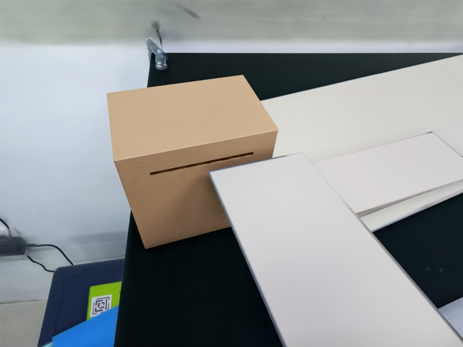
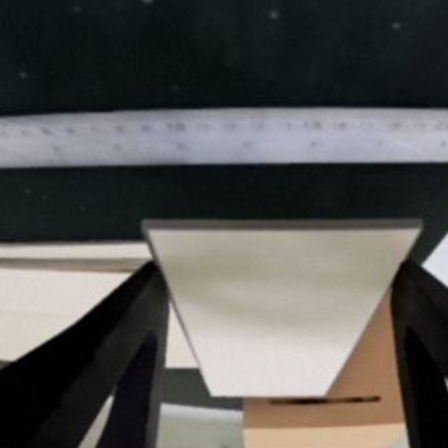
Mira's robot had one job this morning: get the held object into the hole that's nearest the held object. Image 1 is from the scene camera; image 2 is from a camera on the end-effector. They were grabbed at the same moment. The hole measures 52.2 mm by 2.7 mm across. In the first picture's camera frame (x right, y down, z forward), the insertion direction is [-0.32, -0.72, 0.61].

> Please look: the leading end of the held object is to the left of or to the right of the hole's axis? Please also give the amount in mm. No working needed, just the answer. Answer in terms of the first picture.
24.5 mm right
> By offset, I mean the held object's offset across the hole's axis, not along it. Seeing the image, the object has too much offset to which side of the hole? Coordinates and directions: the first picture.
The right
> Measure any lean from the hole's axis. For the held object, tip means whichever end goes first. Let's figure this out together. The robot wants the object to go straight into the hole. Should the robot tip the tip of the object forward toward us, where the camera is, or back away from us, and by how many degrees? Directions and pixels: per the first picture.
Forward toward us, 7 degrees.
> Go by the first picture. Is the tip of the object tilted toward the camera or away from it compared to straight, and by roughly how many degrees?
Away from the camera, 7°
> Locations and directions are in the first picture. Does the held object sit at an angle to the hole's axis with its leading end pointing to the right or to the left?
left
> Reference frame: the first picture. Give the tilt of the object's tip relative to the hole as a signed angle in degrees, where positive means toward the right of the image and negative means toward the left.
-3°
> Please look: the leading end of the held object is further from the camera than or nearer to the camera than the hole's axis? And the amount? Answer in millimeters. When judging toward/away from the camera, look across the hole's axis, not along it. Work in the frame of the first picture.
10.7 mm further
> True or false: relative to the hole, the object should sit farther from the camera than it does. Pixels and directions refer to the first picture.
False
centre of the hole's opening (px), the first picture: (203,163)
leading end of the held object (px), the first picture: (256,162)
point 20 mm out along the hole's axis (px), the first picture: (215,194)
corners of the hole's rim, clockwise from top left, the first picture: (149,172), (253,151), (253,155), (150,176)
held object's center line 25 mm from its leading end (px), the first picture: (278,195)
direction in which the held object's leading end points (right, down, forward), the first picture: [-0.33, -0.63, 0.71]
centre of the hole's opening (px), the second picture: (325,401)
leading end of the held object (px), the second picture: (268,395)
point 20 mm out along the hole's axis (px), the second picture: (331,387)
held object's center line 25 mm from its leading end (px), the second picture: (269,384)
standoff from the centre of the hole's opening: 4.2 mm
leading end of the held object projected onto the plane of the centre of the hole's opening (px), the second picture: (268,397)
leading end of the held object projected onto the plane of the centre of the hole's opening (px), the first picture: (253,156)
